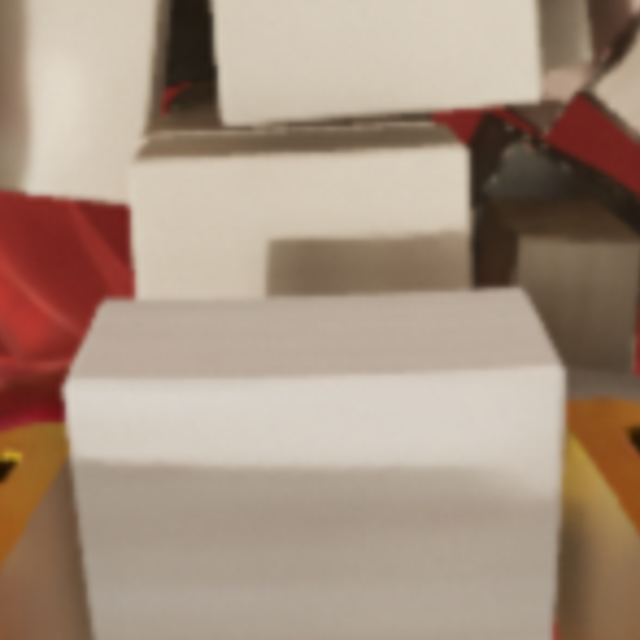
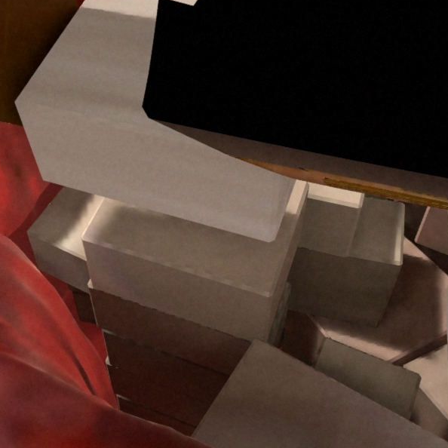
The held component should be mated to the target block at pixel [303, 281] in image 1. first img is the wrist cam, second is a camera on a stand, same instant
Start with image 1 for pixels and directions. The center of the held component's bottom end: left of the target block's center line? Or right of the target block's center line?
Right
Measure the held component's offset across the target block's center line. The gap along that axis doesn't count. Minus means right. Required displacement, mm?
0.6 mm
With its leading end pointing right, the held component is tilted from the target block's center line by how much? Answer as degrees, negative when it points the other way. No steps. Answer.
1
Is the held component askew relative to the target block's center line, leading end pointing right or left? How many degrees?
Right, 1 degree
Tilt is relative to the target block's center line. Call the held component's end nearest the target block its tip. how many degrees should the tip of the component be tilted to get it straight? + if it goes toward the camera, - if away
-4°
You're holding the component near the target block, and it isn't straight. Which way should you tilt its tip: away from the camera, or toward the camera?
away
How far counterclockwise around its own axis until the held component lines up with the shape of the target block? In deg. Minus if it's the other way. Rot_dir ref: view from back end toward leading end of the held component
1
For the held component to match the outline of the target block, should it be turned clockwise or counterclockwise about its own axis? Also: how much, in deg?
Counterclockwise, 1 degree
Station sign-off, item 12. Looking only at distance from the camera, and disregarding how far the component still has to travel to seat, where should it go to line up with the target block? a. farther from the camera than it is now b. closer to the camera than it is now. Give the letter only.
b
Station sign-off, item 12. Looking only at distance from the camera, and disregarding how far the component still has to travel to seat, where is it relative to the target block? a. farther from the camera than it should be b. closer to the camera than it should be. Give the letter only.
a
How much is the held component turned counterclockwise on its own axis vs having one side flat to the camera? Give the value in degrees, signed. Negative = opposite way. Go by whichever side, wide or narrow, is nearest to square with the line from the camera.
1
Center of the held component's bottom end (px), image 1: (317, 438)
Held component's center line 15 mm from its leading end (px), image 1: (319, 527)
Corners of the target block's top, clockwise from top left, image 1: (124, 158), (471, 144), (476, 392), (142, 407)
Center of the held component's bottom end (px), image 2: (180, 143)
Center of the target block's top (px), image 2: (194, 208)
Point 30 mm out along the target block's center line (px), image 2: (192, 85)
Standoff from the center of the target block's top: 24.7 mm
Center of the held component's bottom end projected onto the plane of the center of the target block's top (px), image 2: (184, 240)
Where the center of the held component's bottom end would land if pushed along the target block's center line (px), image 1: (312, 348)
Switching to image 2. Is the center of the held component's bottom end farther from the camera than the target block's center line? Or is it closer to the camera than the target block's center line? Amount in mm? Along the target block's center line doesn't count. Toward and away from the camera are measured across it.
Closer, 7.3 mm
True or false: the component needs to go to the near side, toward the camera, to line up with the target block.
False
